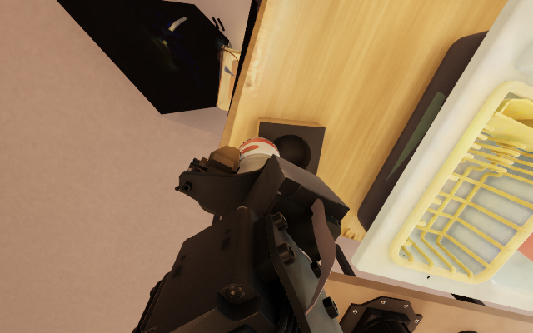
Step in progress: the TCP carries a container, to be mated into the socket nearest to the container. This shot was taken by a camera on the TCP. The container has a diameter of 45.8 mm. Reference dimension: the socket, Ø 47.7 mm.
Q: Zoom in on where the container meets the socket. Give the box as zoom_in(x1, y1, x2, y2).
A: zoom_in(160, 40, 340, 220)
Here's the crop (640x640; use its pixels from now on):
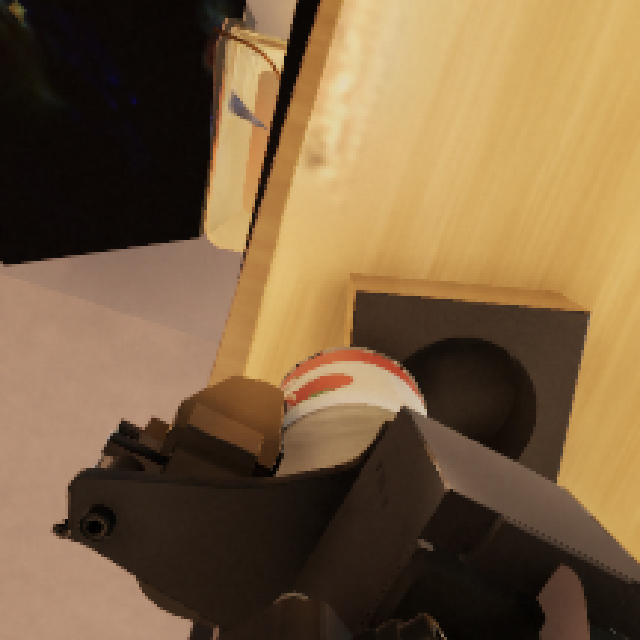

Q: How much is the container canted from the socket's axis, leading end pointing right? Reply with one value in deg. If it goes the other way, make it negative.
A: +1

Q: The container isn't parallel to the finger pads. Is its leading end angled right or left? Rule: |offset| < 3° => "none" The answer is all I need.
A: none

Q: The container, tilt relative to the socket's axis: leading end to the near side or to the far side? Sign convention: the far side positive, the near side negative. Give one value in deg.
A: +1

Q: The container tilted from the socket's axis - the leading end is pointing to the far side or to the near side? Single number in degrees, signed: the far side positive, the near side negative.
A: +1

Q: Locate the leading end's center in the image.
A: (348, 422)

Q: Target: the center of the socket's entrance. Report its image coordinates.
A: (458, 415)

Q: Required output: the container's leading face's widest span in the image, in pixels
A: 157 px

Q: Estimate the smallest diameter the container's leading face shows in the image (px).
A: 148 px

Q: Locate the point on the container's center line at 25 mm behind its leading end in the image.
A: (350, 452)

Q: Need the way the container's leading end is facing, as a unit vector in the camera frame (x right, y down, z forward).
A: [-0.05, -0.35, 0.94]

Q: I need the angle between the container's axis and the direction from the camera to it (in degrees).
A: 18°

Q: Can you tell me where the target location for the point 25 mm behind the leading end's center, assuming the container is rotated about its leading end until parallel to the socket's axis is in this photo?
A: (352, 453)
